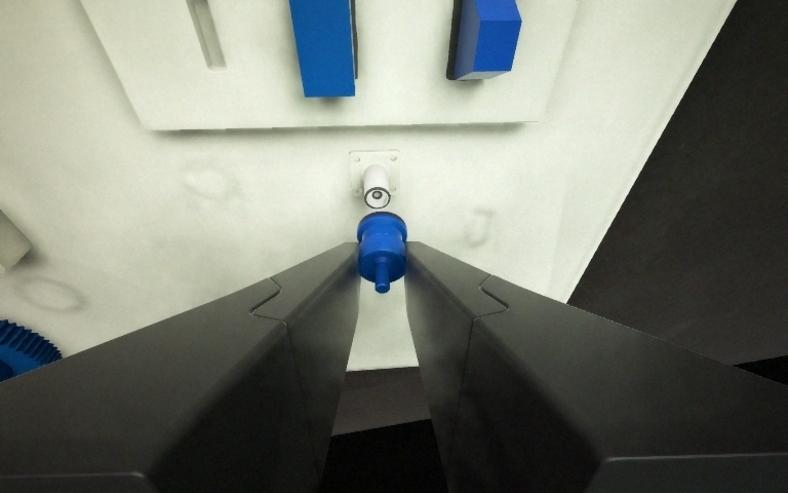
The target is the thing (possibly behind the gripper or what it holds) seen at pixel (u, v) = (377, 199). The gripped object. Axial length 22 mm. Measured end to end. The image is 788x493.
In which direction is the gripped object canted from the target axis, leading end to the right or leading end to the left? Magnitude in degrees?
3° right

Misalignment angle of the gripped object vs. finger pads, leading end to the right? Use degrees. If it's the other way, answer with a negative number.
0

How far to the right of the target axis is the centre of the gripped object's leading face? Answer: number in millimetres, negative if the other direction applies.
0.6

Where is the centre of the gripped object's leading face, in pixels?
(382,229)

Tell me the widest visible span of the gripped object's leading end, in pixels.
50

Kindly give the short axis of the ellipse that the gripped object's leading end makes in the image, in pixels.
38

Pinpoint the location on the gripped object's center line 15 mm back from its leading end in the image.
(382,267)

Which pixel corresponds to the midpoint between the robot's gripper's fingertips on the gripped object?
(386,253)

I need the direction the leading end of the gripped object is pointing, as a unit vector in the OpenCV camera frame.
[-0.03, -0.68, 0.73]

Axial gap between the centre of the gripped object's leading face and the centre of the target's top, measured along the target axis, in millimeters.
15.0 mm

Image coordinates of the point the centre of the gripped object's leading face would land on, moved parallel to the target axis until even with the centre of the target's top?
(379,200)

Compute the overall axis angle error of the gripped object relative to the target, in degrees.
3
